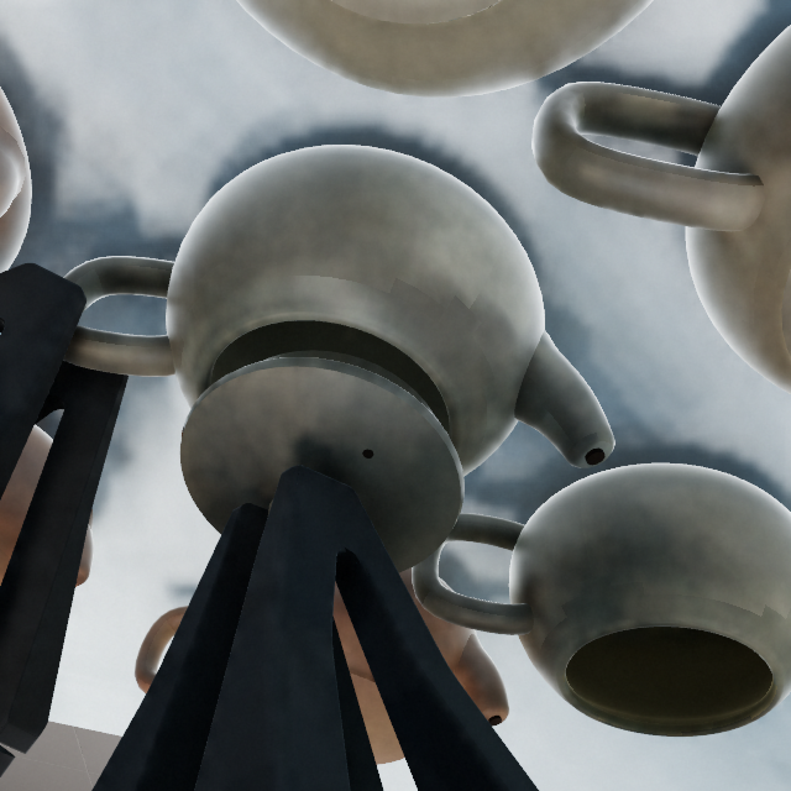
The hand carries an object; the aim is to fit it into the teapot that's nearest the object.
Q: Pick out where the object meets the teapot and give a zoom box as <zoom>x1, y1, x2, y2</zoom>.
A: <zoom>80, 180, 530, 630</zoom>
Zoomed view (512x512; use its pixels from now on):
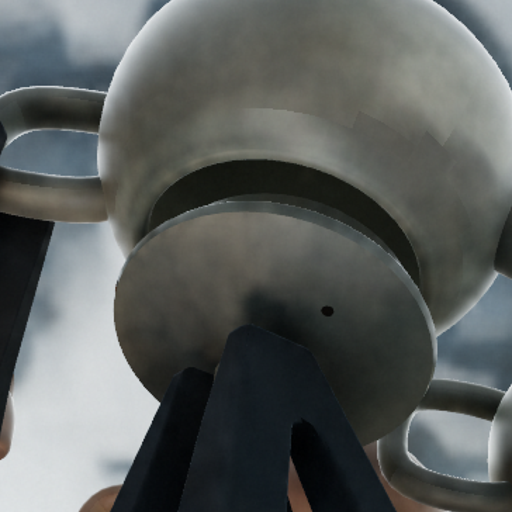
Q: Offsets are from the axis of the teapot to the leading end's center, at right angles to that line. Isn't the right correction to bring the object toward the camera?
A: Yes
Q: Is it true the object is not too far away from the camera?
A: No
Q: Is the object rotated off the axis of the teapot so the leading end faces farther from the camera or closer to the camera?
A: Farther
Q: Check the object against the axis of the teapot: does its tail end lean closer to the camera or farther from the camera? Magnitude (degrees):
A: 6° closer
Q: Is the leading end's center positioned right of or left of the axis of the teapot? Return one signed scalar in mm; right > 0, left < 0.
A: 2.2
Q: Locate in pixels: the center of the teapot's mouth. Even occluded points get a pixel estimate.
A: (280, 270)
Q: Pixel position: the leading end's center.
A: (285, 301)
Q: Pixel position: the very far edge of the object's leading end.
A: (257, 388)
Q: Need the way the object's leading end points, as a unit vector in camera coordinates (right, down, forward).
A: [0.15, -0.59, 0.79]
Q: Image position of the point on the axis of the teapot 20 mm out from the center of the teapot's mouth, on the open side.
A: (251, 363)
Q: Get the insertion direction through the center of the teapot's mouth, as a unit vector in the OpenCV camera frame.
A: [0.16, -0.67, 0.72]
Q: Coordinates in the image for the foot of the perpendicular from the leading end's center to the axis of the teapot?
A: (276, 283)
